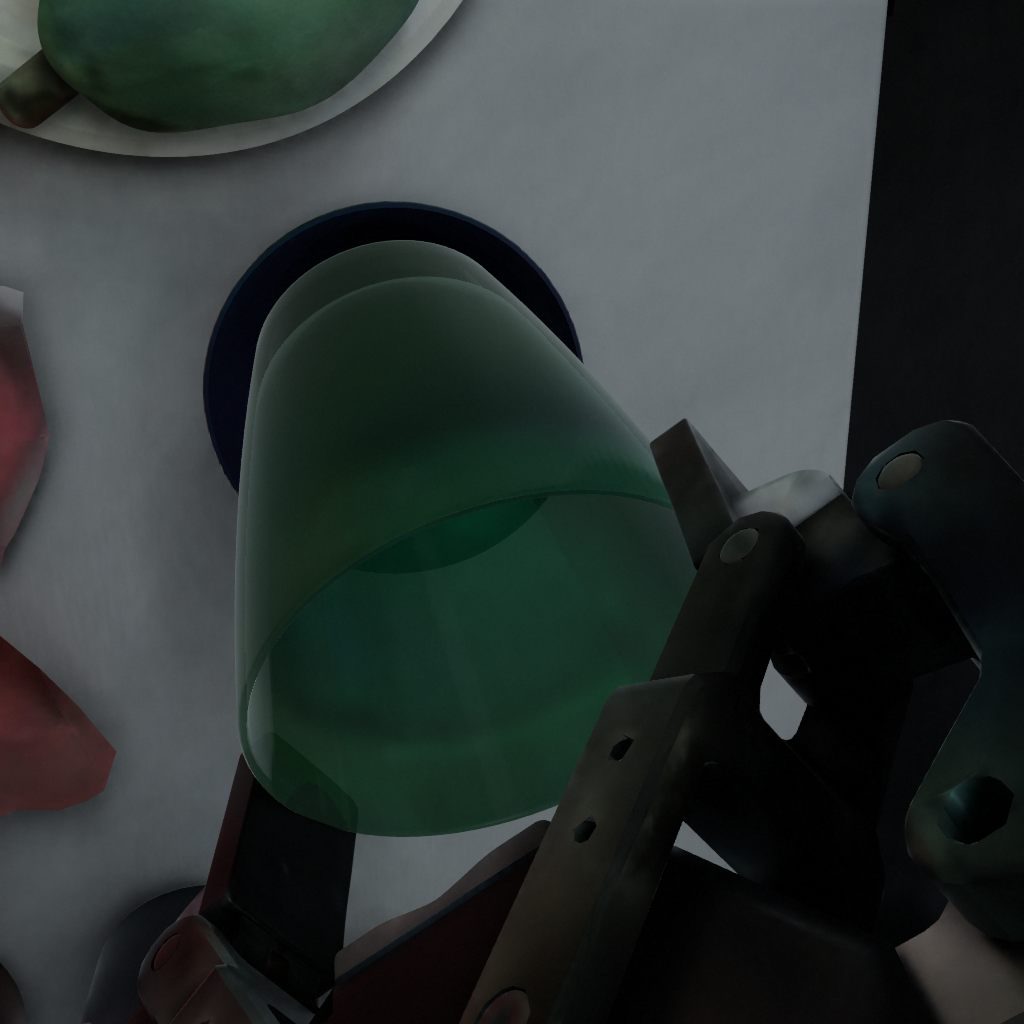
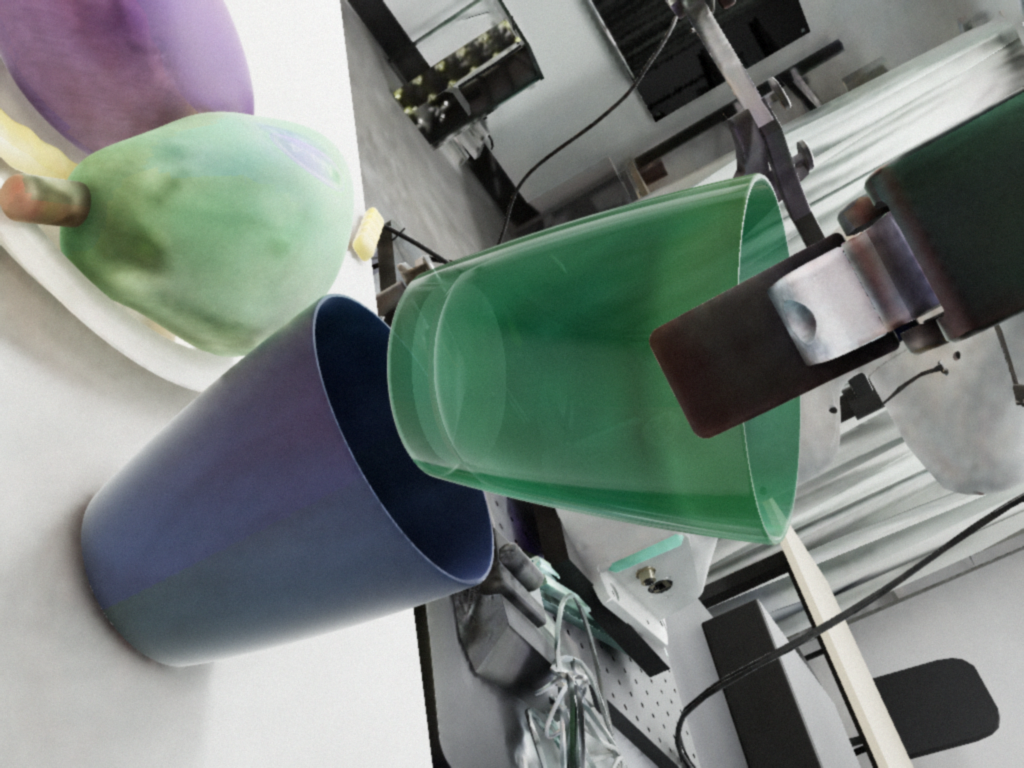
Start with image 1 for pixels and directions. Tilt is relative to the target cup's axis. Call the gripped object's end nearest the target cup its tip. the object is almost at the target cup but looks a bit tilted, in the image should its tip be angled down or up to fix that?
its tip should be angled down.
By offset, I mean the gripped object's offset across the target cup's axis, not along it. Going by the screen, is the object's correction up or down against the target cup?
The correction is down on the screen.
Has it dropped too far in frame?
No
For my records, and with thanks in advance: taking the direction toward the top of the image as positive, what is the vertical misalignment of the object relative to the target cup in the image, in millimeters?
+11.9 mm
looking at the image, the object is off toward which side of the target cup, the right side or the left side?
the left side
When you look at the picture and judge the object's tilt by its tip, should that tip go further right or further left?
The tip should go further right.
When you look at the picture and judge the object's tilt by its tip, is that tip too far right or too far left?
The tip is too far left.
